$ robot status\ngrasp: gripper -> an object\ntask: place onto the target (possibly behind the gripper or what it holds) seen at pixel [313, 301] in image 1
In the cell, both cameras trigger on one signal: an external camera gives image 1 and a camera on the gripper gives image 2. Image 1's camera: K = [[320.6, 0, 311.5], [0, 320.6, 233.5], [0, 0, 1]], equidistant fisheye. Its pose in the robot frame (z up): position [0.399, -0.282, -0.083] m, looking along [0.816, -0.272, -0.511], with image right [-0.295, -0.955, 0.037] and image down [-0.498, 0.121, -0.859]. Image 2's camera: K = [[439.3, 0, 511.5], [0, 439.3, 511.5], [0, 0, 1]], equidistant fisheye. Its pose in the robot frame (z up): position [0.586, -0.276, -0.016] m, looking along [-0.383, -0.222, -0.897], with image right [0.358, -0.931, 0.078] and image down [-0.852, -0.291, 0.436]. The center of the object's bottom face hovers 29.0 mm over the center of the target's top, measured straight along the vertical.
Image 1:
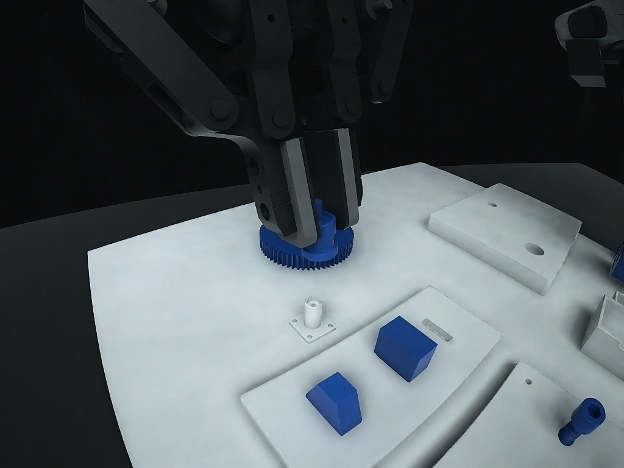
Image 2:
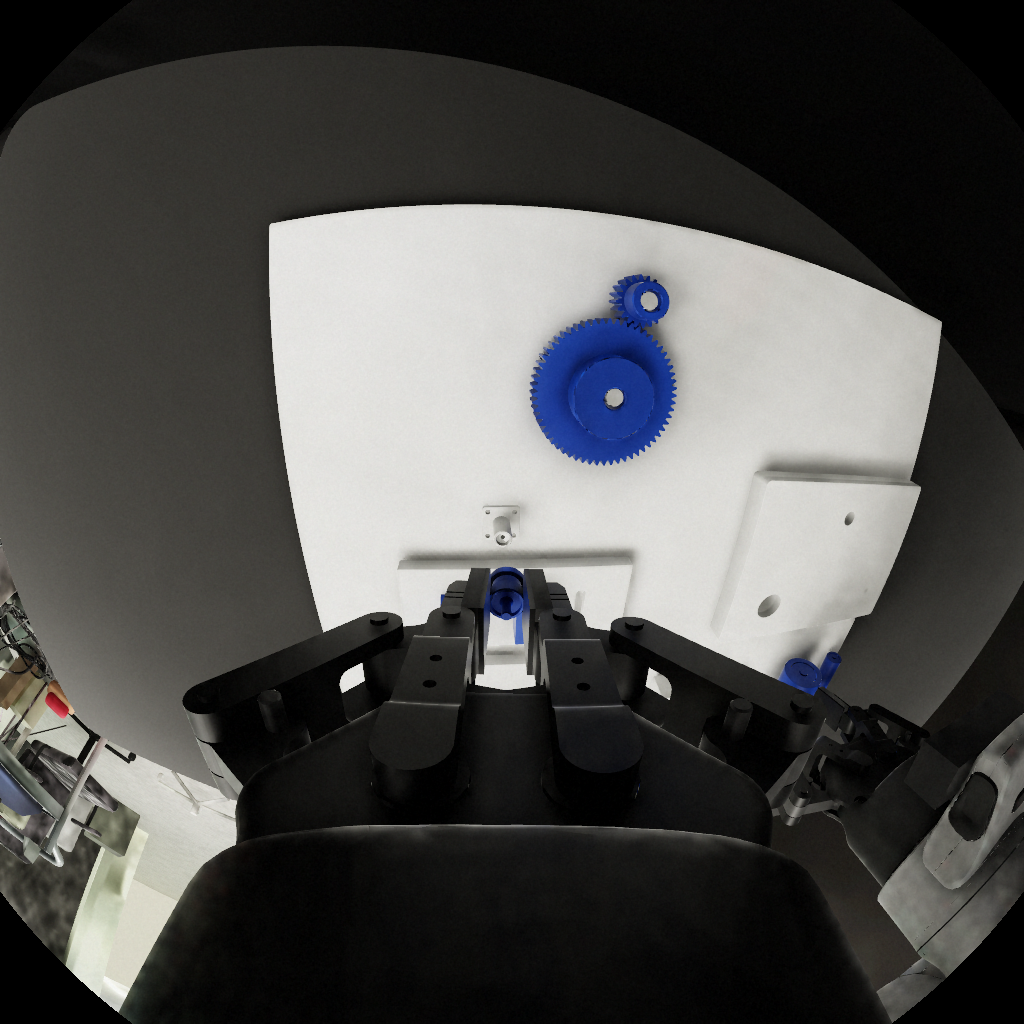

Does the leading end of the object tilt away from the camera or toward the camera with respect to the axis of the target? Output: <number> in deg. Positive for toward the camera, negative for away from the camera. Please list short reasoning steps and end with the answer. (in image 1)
If it were straight, the object would be seen about 56° from end-on
It's seen about 56° from end-on
Its rear end leans 56 - 56 = 0°
Final answer: 0
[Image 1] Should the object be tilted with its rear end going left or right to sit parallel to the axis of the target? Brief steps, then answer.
Leading end at [319, 251]
20 mm back along its center line: [317, 206]
If it were straight, that would be at [322, 206]
The difference has a component of 5.5 px left
At about 2.73 px/mm, that's 5.5 / 2.73 = 2.0 mm
Its rear end leans asin(2.0 / 20) = 6° that way, so its leading end points right
Final answer: right
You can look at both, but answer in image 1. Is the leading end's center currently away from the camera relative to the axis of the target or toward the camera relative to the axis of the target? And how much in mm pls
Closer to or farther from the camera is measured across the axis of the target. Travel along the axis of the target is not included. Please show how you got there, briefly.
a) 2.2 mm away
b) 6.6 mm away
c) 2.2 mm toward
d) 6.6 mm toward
Image 1: leading end at [319, 251], target at [313, 301]
Image 2: leading end at [506, 582], target at [503, 539]
Let g be the gap along the axis, d the offset away from image 1's camera, and s the offset to the right in image 1
s ≈ 1.4 mm
In image 1 it looks 19.8 mm out along the axis: 0.73 g + 0.68 d = 19.8
In image 2 it looks 16.5 mm out along the axis: 0.49 g - 0.6 d + 0.63 s = 16.5
Solving: g = 29.2 mm, d = -2.2 mm
Final answer: c
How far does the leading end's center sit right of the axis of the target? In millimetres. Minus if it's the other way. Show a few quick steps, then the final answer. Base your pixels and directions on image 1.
Leading end at [319, 251], target at [313, 301]
Gap along the axis ≈ 29.0 mm
Pushed straight on, it lands at [316, 304]
Its miss has a component of 3.1 px right
Scale that way ≈ 2.2 px/mm
Offset = 3.1 / 2.2 = 1.4 mm
Final answer: 1.4
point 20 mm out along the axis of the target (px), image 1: [315, 266]
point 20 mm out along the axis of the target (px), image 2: [506, 564]
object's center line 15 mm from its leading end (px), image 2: [506, 604]
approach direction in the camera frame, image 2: [-0.08, -0.44, 0.90]
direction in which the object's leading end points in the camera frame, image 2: [0.00, -0.38, 0.93]
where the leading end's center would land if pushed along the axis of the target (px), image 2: [502, 544]
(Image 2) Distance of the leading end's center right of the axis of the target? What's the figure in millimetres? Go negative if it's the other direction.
-0.6
